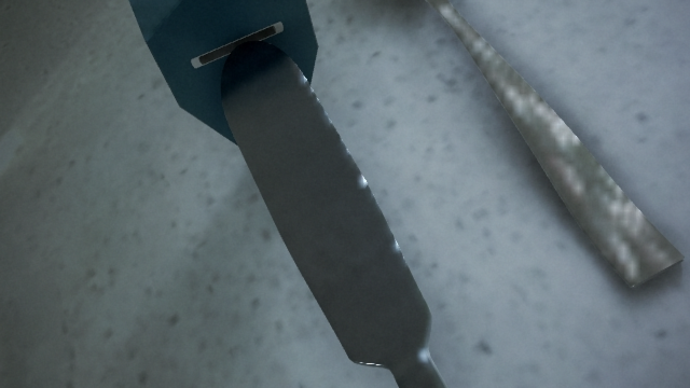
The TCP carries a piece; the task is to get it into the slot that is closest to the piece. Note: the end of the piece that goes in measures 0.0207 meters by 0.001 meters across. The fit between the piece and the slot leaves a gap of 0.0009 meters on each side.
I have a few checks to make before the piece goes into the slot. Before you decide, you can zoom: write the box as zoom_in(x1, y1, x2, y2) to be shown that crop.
zoom_in(120, 0, 410, 290)
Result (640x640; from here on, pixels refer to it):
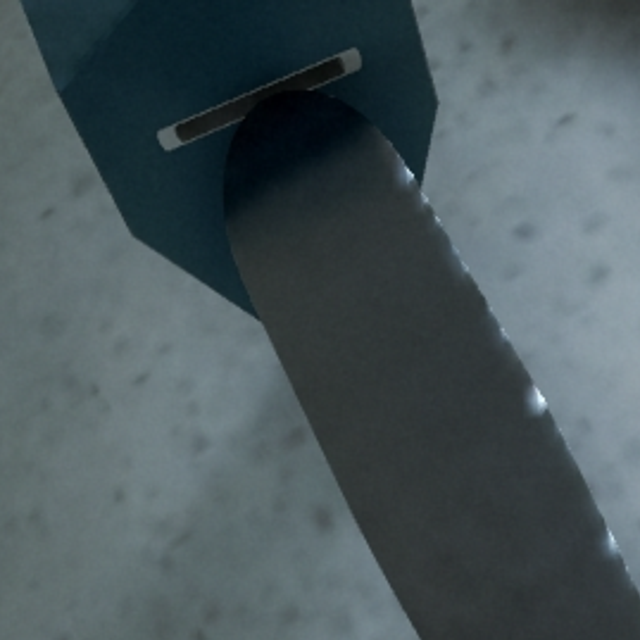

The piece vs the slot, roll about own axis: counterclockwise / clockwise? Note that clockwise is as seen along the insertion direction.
counterclockwise

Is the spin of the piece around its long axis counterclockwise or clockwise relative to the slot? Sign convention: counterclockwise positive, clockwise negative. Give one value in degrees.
17

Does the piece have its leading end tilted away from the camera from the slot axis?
no

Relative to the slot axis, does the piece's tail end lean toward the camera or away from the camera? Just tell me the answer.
away
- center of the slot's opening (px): [260, 99]
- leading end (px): [261, 103]
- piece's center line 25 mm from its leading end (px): [332, 241]
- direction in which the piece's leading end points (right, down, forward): [-0.41, -0.74, 0.54]
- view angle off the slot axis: 39°
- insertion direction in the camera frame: [-0.39, -0.70, 0.60]
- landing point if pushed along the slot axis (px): [258, 98]
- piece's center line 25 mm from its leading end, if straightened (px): [328, 230]
